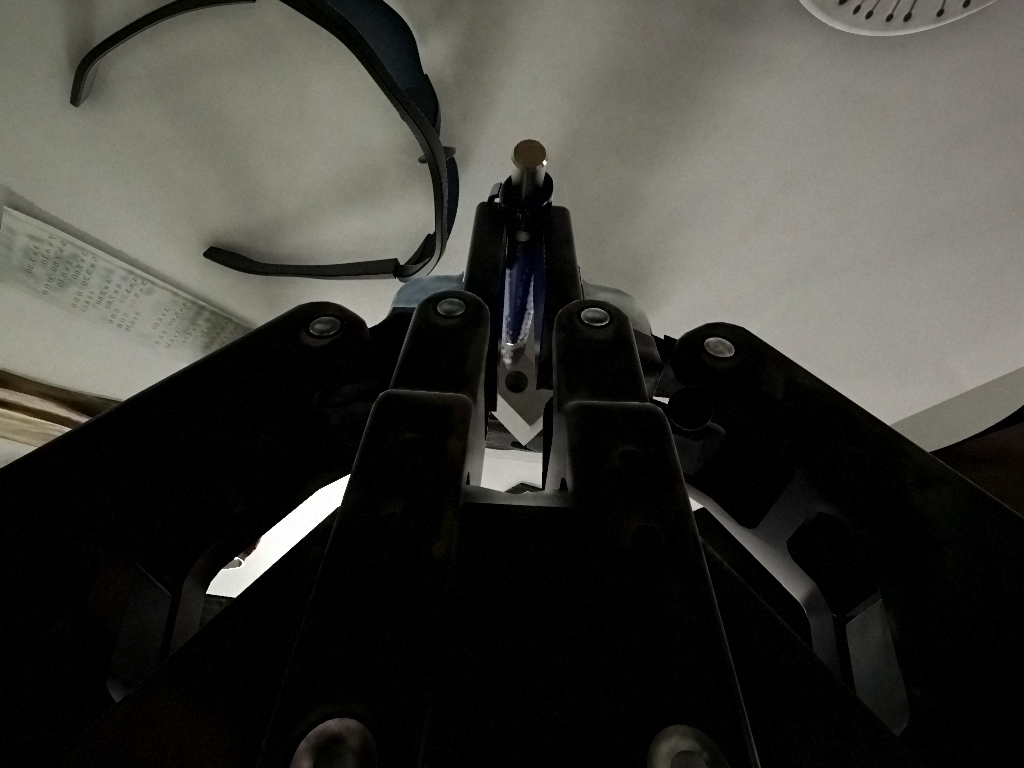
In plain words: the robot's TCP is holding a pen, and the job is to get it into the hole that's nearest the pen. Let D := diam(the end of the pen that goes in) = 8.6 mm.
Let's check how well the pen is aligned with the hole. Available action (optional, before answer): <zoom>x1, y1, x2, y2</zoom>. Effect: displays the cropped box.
<zoom>440, 320, 540, 420</zoom>
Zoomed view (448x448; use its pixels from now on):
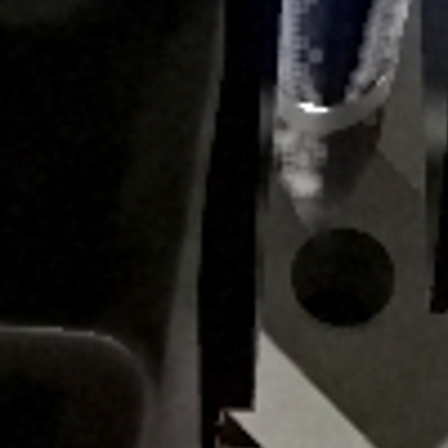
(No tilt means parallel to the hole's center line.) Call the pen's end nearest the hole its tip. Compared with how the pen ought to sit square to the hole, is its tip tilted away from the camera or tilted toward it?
Away from the camera
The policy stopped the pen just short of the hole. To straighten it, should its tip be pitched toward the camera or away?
Its tip should be pitched toward the camera.
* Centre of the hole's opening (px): (342, 276)
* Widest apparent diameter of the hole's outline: 104 px
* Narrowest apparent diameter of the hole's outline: 98 px
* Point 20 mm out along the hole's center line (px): (353, 212)
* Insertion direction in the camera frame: [-0.05, 0.32, 0.95]
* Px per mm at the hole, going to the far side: 8.7
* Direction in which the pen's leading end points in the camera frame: [-0.03, 0.24, 0.97]
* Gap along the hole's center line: 15.7 mm
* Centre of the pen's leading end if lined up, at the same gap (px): (351, 227)
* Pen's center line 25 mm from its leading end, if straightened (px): (327, 130)
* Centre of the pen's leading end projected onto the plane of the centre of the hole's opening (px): (308, 273)
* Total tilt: 5°
